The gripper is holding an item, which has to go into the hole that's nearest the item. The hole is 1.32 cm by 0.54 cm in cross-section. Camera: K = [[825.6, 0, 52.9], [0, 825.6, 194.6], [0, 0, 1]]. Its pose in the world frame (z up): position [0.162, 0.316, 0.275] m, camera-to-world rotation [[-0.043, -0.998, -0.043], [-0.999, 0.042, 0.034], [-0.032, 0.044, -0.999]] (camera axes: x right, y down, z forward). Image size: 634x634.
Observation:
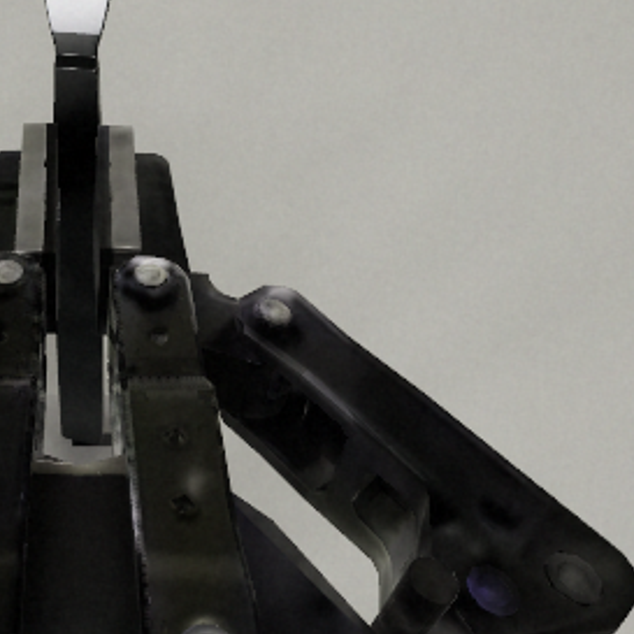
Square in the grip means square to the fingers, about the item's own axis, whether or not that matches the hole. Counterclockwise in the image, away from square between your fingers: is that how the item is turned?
No
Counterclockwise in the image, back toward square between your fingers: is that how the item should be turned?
Yes
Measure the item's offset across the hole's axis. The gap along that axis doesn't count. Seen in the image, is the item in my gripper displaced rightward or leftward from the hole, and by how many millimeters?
Leftward, 3.8 mm
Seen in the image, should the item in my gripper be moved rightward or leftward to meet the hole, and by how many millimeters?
Rightward, 3.8 mm
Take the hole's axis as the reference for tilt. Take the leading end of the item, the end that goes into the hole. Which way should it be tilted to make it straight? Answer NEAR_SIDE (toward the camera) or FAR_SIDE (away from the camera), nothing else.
NEAR_SIDE
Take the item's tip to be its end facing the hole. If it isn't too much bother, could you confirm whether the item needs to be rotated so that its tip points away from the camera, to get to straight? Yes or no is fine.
No
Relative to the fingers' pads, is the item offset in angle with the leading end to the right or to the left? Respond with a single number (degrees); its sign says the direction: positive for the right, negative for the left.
1
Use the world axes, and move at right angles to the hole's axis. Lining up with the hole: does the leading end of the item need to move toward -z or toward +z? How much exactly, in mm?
+z, 0.5 mm
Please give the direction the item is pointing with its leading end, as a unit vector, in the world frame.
[-0.85, 0.03, -0.53]
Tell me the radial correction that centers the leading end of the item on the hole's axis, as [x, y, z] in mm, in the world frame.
[-0.3, -3.8, 0.5]
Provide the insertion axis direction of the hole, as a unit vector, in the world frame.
[-0.93, 0.03, -0.37]
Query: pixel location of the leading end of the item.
(82,436)
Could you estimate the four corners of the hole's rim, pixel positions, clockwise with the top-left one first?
(72,432), (121,432), (122,446), (71,446)
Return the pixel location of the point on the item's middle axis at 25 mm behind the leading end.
(81,371)
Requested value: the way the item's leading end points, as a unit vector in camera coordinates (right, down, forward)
[0.03, 0.82, 0.57]
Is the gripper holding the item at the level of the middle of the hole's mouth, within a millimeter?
yes
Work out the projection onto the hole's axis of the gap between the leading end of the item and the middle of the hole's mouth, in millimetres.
0.5 mm
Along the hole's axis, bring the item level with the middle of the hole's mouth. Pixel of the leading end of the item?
(82,438)
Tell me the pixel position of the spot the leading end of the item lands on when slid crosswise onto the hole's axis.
(96,438)
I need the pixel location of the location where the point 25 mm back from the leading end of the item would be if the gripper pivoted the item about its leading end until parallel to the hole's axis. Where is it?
(81,359)
